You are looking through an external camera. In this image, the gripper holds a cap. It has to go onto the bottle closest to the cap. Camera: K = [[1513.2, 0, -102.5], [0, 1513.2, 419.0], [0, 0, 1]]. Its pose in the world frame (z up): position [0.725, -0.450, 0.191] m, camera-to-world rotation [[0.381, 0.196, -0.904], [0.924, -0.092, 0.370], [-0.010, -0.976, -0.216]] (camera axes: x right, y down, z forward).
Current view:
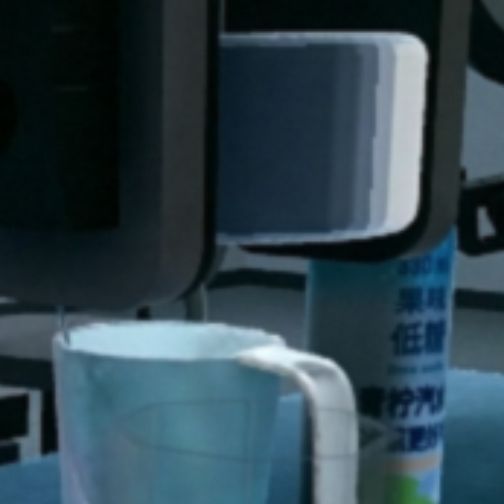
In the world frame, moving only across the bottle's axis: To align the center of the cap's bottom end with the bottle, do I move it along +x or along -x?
+x

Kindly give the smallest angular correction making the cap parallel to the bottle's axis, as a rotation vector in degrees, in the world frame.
[0, 0, 0]

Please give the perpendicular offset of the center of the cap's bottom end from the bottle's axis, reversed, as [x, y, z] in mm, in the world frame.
[5.1, -0.9, 0.0]

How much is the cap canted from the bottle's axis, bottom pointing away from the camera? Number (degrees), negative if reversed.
0

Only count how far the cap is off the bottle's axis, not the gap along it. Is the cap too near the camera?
No

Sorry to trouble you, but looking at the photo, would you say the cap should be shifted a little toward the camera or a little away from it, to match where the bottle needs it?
toward
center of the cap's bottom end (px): (231, 226)
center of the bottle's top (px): (249, 427)
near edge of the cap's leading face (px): (229, 245)
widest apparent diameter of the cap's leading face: 359 px
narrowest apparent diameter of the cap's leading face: 35 px
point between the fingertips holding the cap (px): (218, 194)
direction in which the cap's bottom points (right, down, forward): [0.01, 0.98, 0.22]
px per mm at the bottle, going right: 11.9
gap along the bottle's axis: 17 mm
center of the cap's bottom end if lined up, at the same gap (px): (257, 231)
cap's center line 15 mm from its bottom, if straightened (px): (238, 49)
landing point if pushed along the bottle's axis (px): (224, 414)
